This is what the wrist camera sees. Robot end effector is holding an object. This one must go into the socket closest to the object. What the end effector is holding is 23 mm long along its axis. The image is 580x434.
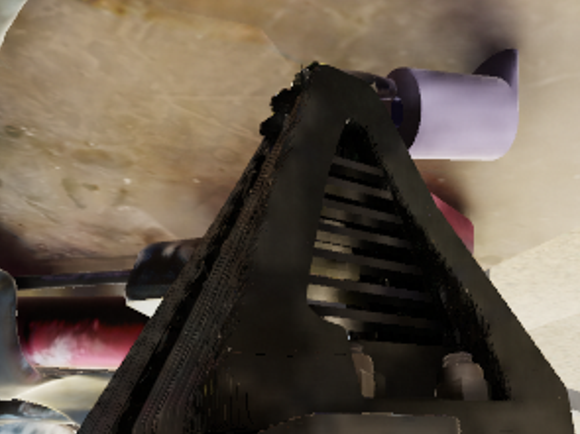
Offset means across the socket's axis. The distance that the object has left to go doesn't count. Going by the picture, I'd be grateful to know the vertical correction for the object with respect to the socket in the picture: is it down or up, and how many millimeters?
Down, 5.4 mm
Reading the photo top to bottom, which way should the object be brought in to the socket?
Toward the bottom
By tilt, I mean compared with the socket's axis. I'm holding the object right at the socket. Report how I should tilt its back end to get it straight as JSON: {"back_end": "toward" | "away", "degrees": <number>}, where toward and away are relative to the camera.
{"back_end": "away", "degrees": 8}
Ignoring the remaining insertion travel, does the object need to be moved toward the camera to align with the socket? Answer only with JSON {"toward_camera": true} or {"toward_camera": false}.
{"toward_camera": true}
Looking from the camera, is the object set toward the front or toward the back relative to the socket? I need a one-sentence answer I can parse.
It is set toward the back.
